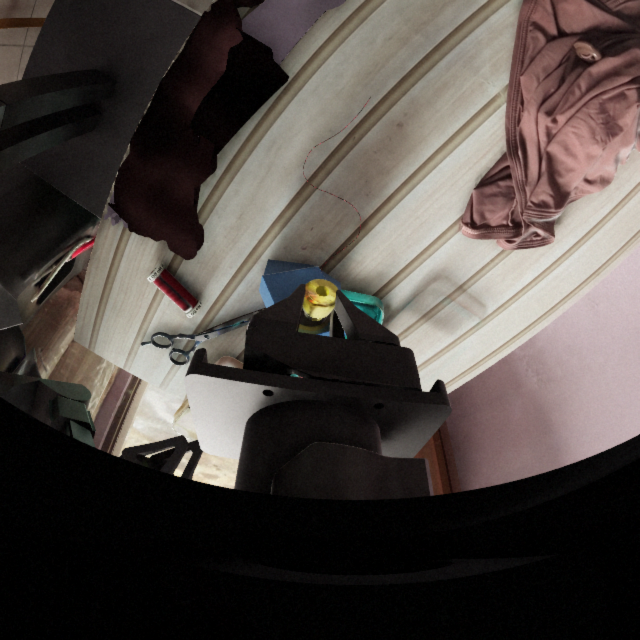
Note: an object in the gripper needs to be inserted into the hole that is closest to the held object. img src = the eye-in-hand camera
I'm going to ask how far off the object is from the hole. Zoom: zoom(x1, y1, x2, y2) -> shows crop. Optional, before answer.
zoom(270, 260, 370, 360)
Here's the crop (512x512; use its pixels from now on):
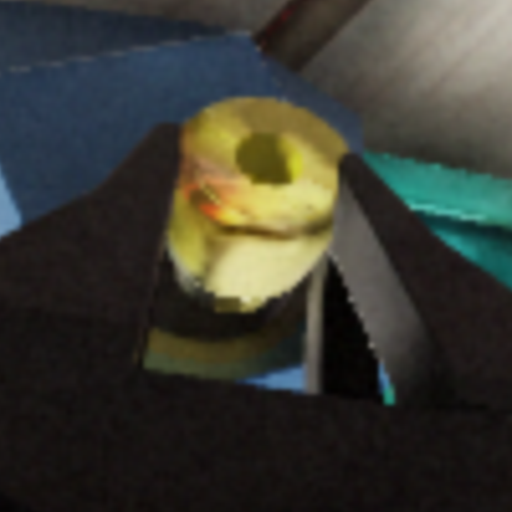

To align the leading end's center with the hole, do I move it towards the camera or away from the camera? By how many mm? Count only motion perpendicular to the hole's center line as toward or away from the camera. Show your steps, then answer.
Leading end at (226, 271), hole at (196, 256)
Gap along the axis ≈ 3.9 mm
Pushed straight in, it lands at (219, 288)
Its miss has a component of 21.1 px towards the camera
Scale that way ≈ 5.95 px/mm
Offset = 21.1 / 5.95 = 3.5 mm
=> away, 3.5 mm

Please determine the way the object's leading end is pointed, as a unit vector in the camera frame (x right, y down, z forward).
[-0.24, 0.57, 0.79]

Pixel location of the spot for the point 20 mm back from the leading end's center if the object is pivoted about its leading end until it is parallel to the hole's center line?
(268, 176)
